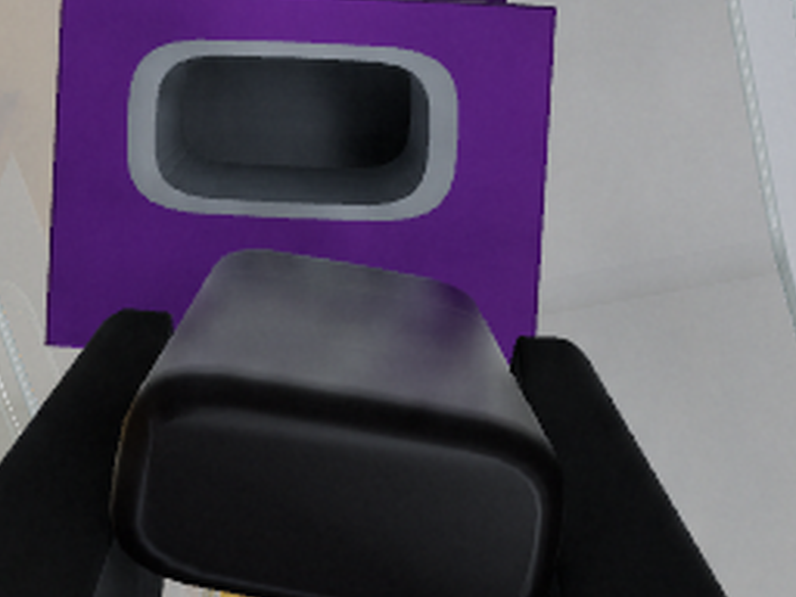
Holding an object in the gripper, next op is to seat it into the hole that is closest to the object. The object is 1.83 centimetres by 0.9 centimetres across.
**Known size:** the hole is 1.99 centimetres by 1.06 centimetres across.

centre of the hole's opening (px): (291, 130)
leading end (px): (339, 327)
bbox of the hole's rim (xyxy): [154, 55, 429, 205]
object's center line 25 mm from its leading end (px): (338, 384)
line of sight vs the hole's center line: 3.8 degrees
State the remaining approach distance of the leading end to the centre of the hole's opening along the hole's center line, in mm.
Hard to tell when looking along the axis: about 9 to 26 mm. A side view would settle it.
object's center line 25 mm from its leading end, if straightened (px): (343, 397)
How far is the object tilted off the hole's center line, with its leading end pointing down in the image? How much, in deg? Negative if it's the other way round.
1.7
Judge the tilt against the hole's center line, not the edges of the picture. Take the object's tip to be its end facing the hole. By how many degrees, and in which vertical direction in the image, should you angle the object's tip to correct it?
1.7° up
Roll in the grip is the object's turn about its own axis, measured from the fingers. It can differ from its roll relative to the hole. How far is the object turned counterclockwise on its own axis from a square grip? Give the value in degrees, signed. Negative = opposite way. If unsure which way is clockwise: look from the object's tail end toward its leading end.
-6.8
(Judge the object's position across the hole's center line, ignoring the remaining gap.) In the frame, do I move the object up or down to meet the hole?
up
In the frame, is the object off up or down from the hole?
down
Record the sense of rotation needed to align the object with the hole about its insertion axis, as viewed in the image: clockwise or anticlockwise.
anticlockwise
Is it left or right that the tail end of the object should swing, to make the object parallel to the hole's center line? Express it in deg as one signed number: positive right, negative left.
0.6
